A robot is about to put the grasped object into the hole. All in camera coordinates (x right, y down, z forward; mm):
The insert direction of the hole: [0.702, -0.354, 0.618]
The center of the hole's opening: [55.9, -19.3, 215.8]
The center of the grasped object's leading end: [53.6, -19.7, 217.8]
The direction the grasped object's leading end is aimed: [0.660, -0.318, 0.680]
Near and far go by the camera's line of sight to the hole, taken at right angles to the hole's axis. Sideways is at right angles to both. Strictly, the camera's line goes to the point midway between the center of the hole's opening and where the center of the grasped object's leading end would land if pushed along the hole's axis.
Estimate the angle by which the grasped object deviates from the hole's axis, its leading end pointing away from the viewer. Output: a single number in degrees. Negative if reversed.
+5
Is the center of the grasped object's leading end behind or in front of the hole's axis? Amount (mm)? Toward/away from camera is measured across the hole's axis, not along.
Behind, 3 mm
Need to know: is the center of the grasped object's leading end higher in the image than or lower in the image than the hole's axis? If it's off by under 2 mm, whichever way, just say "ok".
ok
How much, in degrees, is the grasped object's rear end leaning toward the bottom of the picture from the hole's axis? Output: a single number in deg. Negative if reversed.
-1
